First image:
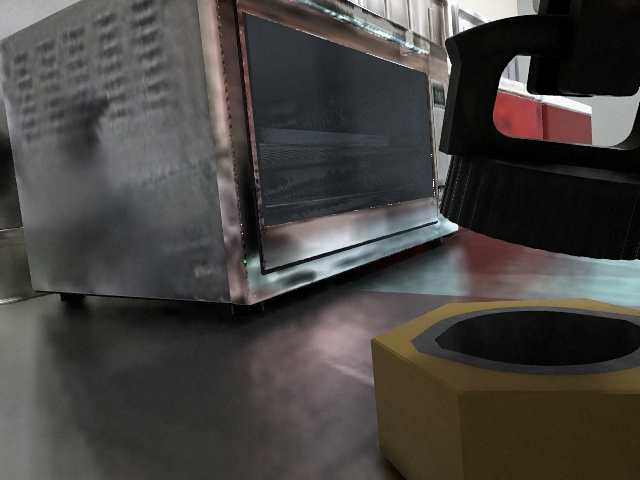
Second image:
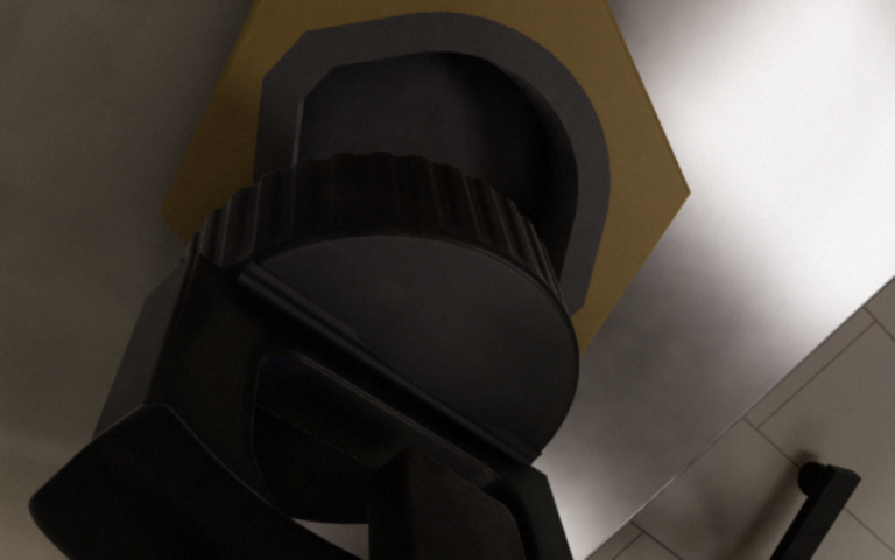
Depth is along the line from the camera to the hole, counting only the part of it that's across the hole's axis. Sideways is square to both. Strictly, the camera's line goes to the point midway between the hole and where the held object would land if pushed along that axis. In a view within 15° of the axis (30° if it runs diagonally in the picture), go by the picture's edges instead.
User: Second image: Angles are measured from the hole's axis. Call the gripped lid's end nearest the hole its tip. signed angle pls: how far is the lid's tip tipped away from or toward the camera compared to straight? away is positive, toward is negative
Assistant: -15°

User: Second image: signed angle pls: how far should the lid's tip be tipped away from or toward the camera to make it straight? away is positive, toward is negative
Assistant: +15°

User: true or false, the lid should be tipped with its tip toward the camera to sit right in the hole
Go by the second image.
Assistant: false

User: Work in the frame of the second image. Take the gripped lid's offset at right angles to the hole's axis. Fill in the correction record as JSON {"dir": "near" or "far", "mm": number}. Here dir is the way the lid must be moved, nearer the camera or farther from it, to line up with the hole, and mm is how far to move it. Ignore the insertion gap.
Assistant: {"dir": "near", "mm": 6}

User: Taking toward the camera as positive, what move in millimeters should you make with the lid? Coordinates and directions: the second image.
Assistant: 6 mm

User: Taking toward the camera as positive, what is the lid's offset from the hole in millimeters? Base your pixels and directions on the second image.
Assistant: -6 mm

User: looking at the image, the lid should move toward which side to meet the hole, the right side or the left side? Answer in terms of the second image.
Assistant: the right side
